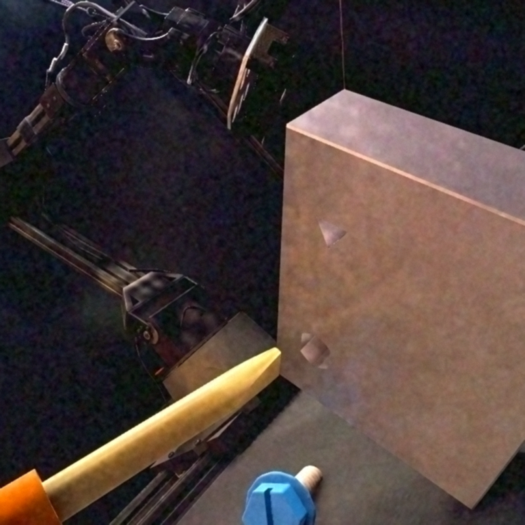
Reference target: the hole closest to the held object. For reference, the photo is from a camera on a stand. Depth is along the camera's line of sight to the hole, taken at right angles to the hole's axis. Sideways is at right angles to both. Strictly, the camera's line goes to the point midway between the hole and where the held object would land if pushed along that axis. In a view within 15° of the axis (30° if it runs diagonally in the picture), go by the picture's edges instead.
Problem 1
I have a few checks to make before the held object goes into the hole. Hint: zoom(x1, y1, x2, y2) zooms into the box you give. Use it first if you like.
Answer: zoom(140, 220, 360, 440)
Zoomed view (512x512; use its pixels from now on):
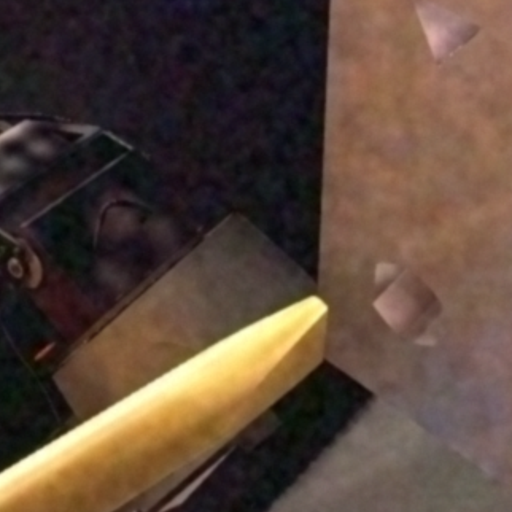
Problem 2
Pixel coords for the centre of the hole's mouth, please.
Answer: (406, 304)
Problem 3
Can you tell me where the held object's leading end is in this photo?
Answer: (320, 327)
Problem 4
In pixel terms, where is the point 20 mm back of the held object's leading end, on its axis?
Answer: (206, 399)
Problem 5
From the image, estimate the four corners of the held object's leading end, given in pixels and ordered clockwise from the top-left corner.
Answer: (315, 292), (331, 307), (325, 361), (310, 346)
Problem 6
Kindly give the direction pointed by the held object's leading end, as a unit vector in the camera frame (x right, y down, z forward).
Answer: [0.78, -0.39, 0.49]
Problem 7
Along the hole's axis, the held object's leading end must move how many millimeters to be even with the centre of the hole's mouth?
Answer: 10 mm
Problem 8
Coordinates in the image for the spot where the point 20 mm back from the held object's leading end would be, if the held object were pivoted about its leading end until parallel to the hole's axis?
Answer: (226, 422)
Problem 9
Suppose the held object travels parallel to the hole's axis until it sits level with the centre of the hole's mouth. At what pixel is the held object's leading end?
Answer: (364, 282)
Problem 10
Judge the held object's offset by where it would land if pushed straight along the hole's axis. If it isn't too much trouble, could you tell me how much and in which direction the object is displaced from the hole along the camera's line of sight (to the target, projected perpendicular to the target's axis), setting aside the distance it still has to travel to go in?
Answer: 4 mm away from the camera
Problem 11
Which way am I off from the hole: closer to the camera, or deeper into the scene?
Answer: Deeper into the scene.
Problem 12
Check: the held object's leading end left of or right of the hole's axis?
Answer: Left
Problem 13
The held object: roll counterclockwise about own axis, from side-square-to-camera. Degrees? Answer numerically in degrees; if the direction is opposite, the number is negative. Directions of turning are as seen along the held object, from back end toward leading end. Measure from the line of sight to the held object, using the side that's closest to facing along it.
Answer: 29
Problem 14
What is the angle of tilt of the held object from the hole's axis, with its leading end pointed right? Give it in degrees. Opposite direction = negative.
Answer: 12
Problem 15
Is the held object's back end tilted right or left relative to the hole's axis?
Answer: Left
